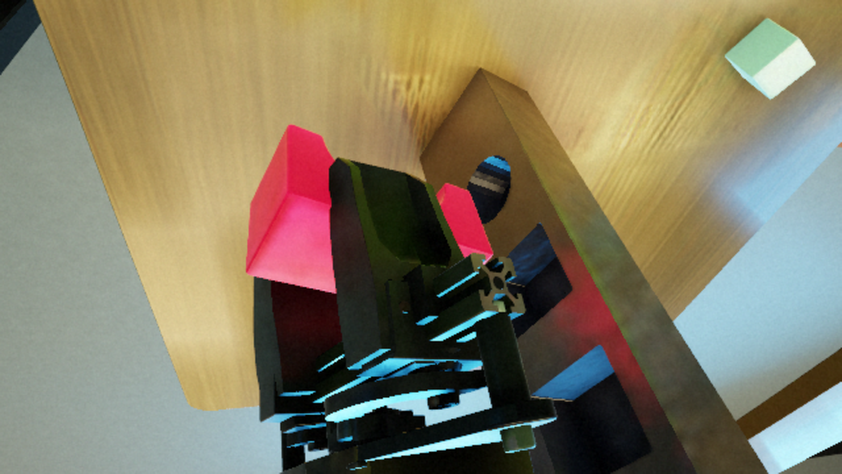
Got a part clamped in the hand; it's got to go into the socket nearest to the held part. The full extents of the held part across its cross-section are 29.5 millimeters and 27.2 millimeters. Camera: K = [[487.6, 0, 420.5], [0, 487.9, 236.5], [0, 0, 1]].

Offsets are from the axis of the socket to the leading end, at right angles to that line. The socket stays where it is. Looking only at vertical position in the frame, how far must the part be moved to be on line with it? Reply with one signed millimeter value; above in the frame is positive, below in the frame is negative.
-4 mm
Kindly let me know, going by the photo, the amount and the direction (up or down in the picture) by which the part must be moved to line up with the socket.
Down, 4 mm
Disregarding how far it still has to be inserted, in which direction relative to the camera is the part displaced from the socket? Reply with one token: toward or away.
toward
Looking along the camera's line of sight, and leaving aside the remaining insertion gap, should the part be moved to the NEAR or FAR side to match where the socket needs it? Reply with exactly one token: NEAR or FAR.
FAR
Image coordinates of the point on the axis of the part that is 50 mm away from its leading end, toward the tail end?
[299, 207]
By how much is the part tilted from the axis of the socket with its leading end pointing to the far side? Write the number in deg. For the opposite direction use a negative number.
1
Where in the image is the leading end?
[453, 252]
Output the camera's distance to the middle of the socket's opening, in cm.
17.2 cm
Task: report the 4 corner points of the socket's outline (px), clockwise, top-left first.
[540, 221], [573, 289], [510, 344], [486, 277]
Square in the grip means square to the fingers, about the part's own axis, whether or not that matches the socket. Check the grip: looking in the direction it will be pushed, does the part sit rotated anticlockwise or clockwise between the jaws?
It sits rotated anticlockwise between the jaws.
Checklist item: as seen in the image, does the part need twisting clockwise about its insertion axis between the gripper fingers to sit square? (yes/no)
Yes
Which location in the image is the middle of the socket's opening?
[525, 282]
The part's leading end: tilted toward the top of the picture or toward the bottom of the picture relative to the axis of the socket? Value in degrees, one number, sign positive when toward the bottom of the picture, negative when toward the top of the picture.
1
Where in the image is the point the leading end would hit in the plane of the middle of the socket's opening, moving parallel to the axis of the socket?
[530, 273]
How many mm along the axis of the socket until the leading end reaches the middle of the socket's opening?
32 mm
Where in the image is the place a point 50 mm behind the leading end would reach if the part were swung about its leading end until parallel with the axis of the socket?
[297, 211]
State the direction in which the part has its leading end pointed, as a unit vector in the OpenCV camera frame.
[0.83, 0.25, 0.50]
